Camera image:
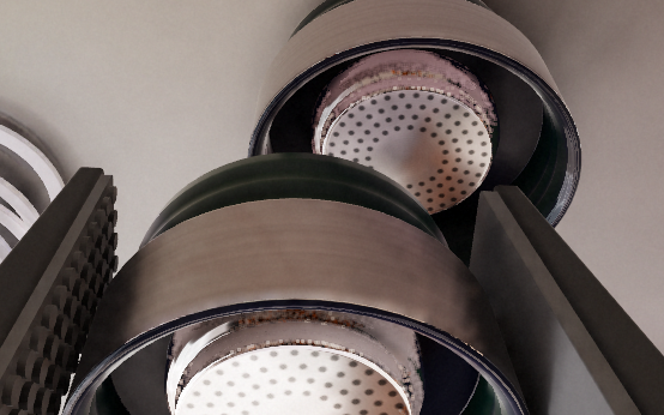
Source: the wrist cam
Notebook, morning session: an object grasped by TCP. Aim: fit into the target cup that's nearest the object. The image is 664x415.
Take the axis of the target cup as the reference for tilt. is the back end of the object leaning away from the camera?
no
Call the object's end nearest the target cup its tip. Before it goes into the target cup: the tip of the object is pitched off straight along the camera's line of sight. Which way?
Away from the lens
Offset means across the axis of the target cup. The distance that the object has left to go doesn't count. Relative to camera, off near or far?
Far
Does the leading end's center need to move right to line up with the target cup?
Yes
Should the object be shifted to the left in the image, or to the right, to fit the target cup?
It should be shifted to the right.
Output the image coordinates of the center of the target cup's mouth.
(409, 179)
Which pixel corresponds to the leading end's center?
(293, 277)
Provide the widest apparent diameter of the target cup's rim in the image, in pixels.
317 px
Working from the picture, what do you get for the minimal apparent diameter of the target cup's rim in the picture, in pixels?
237 px
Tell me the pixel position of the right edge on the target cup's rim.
(572, 178)
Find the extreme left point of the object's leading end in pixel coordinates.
(142, 284)
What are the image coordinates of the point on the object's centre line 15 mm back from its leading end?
(294, 343)
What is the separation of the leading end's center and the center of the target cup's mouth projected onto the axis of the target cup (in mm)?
17 mm
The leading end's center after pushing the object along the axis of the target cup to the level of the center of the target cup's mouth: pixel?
(298, 212)
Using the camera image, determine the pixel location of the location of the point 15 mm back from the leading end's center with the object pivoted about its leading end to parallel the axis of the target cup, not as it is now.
(288, 348)
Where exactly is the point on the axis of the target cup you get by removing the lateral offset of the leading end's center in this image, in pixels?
(418, 243)
